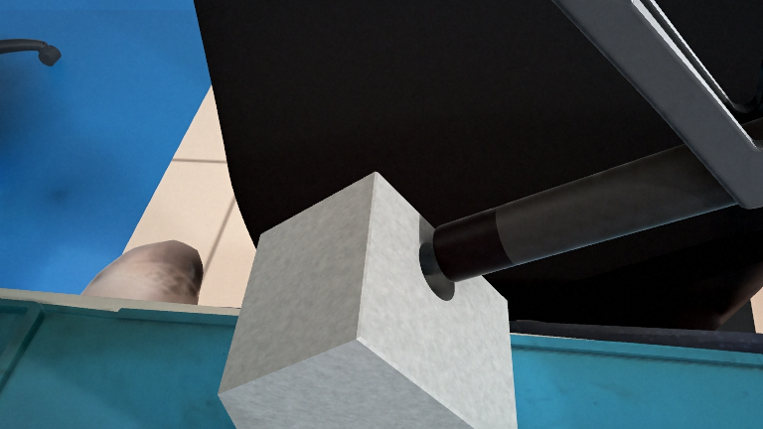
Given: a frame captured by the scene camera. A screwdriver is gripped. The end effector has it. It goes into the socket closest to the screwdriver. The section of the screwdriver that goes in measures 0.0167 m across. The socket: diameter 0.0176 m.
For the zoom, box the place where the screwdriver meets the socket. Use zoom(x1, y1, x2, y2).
zoom(330, 50, 640, 360)
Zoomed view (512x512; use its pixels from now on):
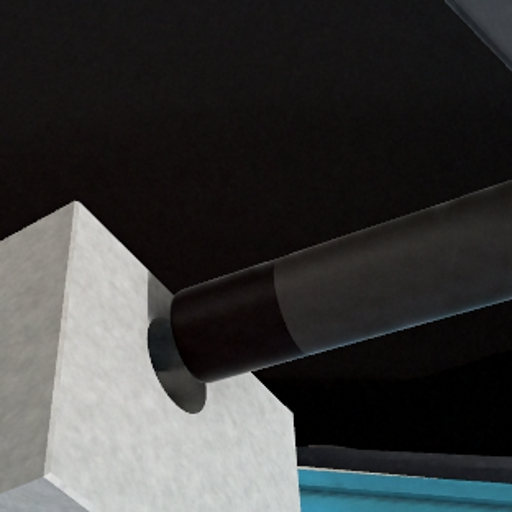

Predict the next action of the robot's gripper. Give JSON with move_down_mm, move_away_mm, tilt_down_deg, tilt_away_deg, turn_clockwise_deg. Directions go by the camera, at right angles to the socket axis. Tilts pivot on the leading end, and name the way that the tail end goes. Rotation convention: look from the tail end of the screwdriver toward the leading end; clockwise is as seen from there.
{"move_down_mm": 3.3, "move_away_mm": -3.1, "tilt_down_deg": -6, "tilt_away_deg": -3, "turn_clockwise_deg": 0}
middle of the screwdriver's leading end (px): (190, 338)
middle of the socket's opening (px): (177, 364)
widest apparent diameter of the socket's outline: 104 px
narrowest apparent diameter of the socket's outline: 46 px
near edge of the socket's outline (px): (155, 374)
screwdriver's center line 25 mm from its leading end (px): (328, 295)
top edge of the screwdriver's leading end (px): (175, 292)
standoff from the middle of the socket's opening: 3 mm
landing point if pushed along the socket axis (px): (177, 344)
